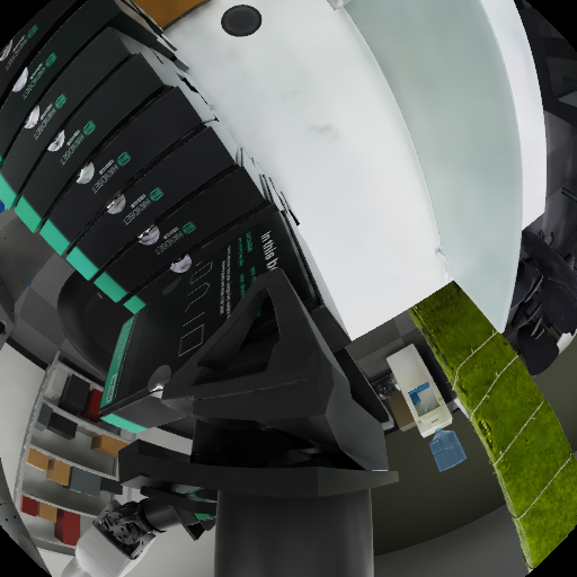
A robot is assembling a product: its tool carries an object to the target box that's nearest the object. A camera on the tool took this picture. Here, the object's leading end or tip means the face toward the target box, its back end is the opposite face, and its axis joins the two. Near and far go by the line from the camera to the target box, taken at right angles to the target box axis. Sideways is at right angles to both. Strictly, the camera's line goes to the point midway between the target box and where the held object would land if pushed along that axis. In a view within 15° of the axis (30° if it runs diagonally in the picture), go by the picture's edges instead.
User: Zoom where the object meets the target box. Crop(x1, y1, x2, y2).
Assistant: crop(70, 80, 360, 370)
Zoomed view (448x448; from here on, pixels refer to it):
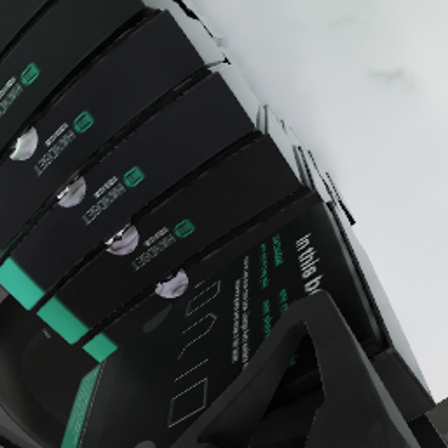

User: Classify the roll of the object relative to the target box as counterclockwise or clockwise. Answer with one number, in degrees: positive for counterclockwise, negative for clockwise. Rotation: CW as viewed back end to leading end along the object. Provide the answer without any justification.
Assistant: 3

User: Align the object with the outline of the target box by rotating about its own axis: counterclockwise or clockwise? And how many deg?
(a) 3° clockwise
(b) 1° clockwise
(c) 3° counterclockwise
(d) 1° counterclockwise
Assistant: a
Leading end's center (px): [200, 320]
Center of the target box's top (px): [193, 295]
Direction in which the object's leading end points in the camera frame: [-0.18, -0.63, 0.76]
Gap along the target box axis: 26 mm
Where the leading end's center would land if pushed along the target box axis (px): [204, 295]
